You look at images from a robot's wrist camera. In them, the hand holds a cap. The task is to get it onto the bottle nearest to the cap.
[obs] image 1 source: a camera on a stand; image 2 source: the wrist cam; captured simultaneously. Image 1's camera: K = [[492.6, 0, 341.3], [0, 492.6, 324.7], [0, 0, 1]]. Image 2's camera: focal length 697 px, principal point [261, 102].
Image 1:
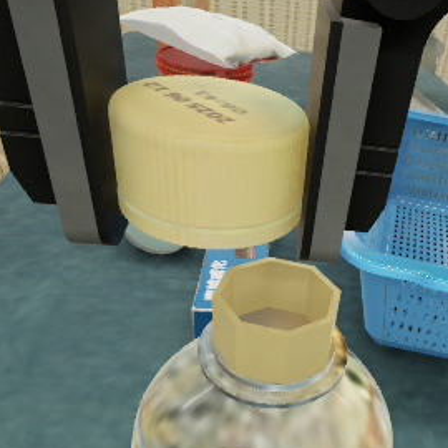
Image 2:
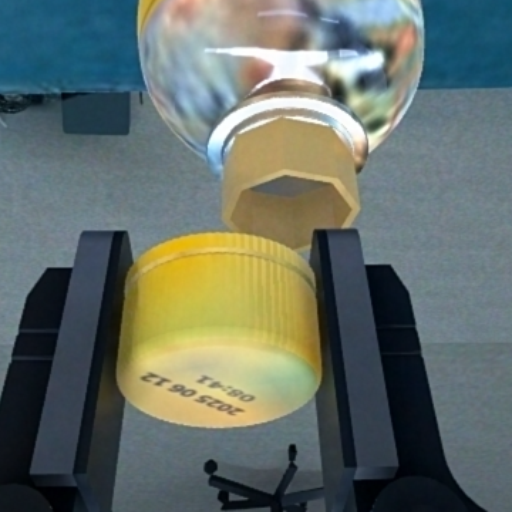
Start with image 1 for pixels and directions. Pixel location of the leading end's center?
[214, 202]
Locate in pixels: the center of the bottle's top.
[278, 293]
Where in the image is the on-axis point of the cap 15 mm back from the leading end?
[213, 114]
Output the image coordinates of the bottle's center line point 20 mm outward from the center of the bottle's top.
[285, 200]
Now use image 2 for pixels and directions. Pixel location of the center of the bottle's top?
[290, 214]
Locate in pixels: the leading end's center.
[221, 287]
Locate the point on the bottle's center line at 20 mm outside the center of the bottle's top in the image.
[296, 313]
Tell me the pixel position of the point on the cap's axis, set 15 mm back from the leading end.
[219, 377]
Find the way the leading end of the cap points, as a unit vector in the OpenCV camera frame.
[-0.03, -0.69, 0.72]
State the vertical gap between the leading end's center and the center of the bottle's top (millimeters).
17 mm
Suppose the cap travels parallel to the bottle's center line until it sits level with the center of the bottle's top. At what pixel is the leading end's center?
[224, 204]
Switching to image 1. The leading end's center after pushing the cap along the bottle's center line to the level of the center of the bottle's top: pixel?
[216, 280]
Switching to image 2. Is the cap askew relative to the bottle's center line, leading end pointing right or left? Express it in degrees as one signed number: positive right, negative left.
-1
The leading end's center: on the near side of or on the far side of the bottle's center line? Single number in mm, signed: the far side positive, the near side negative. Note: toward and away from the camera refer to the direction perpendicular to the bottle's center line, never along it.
-3
